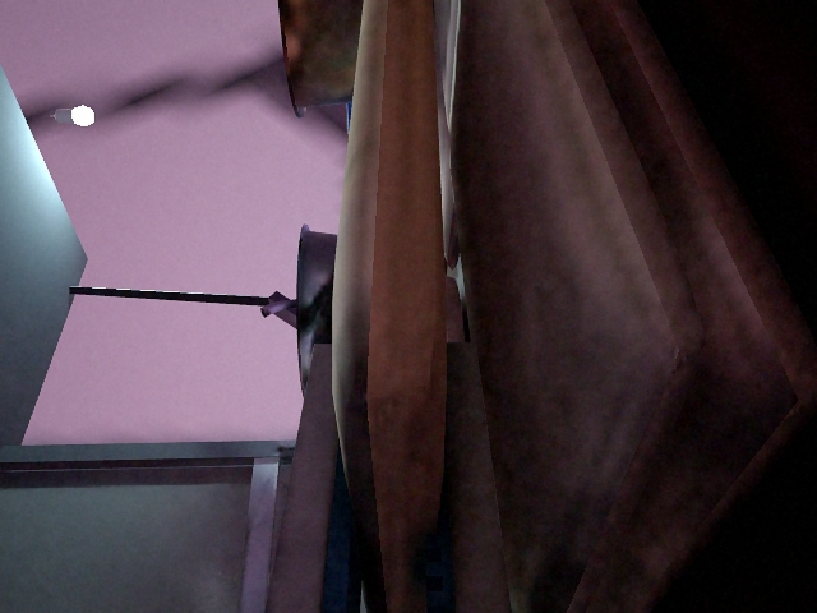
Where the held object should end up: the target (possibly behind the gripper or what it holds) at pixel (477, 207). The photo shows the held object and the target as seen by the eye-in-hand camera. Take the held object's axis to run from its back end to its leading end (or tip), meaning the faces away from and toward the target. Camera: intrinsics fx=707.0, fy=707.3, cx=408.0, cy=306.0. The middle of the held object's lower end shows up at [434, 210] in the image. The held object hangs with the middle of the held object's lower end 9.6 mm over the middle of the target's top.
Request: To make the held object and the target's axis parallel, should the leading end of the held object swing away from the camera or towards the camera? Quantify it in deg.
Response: 3° away

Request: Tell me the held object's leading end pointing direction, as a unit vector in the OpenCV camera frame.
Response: [1.00, -0.01, -0.01]

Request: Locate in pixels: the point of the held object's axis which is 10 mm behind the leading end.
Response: [392, 211]

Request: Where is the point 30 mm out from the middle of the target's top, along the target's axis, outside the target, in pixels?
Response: [346, 208]

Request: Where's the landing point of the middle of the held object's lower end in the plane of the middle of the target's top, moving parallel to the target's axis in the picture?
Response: [475, 210]

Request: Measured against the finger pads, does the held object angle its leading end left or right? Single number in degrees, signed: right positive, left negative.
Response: 90
